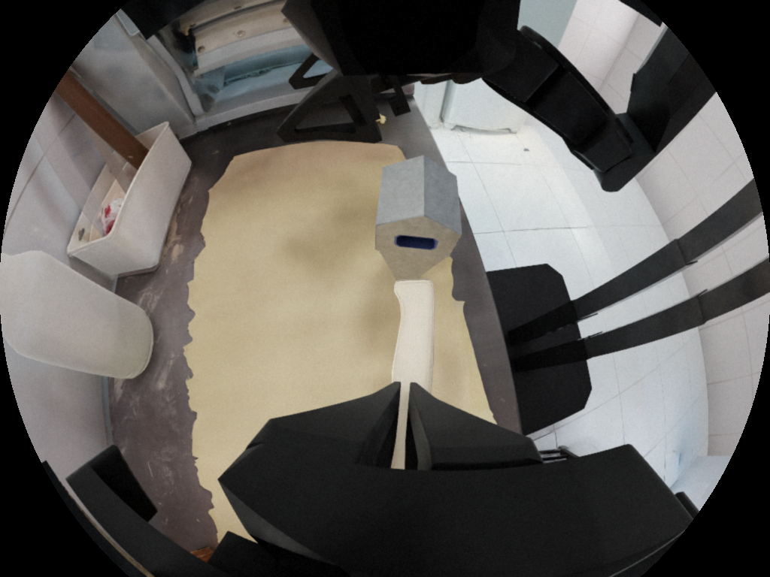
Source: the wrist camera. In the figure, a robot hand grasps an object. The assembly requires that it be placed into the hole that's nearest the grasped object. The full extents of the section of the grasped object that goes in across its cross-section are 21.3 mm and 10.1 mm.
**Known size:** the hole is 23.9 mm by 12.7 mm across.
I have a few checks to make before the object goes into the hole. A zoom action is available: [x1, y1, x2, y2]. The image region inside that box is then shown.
[290, 180, 530, 420]
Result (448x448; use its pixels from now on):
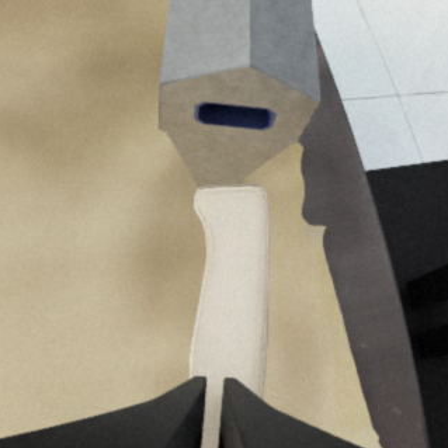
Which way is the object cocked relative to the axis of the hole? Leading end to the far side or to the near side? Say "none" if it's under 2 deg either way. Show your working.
If it were straight, the object would be seen about 68° from end-on
It's seen about 61° from end-on
Its rear end leans 68 - 61 = 7° to the near side, so its leading end points to the far side
So: far side
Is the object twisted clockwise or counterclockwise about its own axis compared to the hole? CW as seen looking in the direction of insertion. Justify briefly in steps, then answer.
Across its leading end, its midline runs from (199,190) to (266,188)
Matched to the hole, that would run from (199,185) to (265,193)
So it's rolled about 18° counterclockwise
So: counterclockwise
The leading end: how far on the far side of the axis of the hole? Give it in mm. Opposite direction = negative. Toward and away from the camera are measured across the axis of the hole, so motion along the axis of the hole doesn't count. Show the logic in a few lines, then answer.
Leading end at (232,189), hole at (234,116)
Gap along the axis ≈ 26.5 mm
Pushed straight in, it lands at (235,111)
Its miss has a component of 5.4 px to the near side
Scale that way ≈ 1.61 px/mm
Offset = 5.4 / 1.61 = 3.4 mm
So: -3.4
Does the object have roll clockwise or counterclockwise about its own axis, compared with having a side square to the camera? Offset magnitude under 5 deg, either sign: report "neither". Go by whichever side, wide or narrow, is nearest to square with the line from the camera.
counterclockwise
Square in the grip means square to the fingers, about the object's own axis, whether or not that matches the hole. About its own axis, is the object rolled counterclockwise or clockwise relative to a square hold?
counterclockwise
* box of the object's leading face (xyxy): [197, 180, 267, 197]
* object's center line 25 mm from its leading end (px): (228,270)
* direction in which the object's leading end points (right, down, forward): [0.09, -0.89, 0.45]
